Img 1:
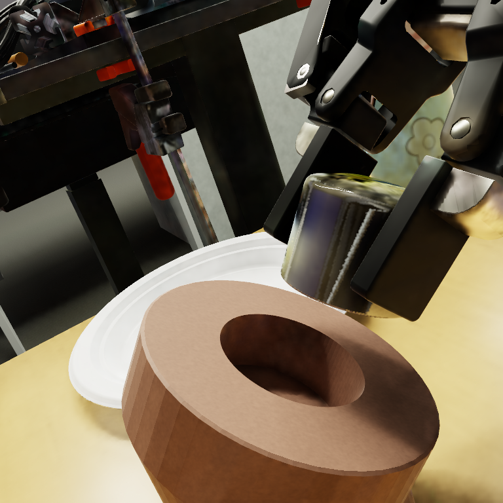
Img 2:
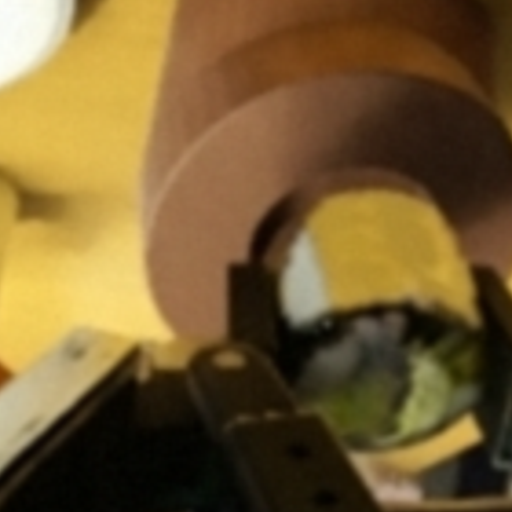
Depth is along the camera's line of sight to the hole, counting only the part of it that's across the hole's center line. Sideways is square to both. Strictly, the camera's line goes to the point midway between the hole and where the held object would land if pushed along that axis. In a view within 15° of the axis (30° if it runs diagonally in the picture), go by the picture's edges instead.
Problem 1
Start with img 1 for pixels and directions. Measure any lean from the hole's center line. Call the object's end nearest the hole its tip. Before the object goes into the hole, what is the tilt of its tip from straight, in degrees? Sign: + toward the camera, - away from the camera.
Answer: +5.4°
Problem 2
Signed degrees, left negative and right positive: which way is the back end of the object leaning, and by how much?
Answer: -6.0°
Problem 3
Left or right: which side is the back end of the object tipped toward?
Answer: Left
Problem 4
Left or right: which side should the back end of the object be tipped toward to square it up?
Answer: Right
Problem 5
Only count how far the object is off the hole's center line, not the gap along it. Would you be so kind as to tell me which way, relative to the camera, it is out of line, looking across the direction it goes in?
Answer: Away from the camera
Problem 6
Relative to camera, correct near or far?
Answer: Near
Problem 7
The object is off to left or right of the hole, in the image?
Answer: Right
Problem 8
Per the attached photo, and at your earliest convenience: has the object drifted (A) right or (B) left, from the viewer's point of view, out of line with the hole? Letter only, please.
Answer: A
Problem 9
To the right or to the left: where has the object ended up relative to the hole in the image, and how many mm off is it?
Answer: To the right, 7 mm
